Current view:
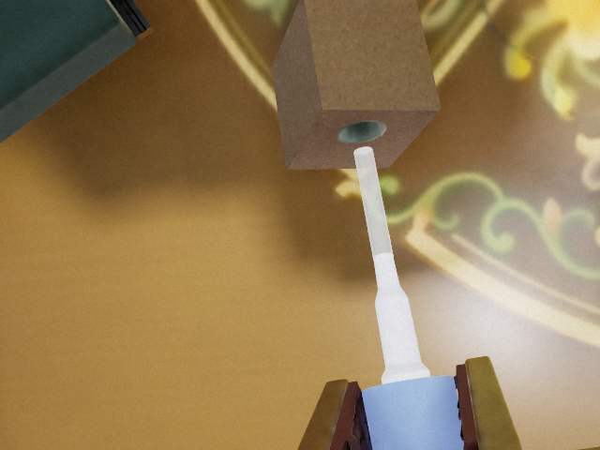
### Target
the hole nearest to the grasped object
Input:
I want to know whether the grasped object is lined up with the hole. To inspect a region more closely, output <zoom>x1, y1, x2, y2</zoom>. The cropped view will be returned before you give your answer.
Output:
<zoom>300, 70, 490, 260</zoom>
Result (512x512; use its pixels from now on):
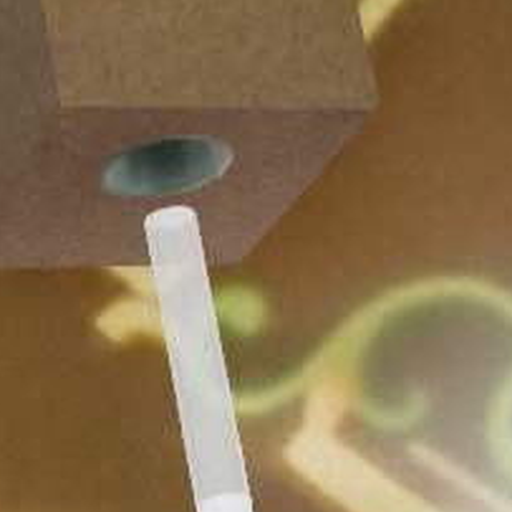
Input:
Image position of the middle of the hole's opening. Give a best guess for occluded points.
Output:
(165, 167)
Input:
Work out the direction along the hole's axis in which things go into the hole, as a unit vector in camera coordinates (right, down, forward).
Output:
[-0.14, -0.94, 0.32]
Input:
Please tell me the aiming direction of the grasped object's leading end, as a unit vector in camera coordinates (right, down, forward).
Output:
[-0.14, -0.94, 0.31]
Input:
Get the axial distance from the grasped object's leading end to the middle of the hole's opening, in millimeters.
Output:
3 mm
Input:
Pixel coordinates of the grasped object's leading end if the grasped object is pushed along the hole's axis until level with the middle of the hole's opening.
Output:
(164, 189)
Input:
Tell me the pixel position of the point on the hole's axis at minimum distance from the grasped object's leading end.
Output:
(170, 196)
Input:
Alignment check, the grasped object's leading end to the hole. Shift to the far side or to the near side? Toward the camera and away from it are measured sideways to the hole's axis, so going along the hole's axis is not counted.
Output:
Near side
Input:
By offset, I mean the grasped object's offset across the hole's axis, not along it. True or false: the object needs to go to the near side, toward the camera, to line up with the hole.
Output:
True
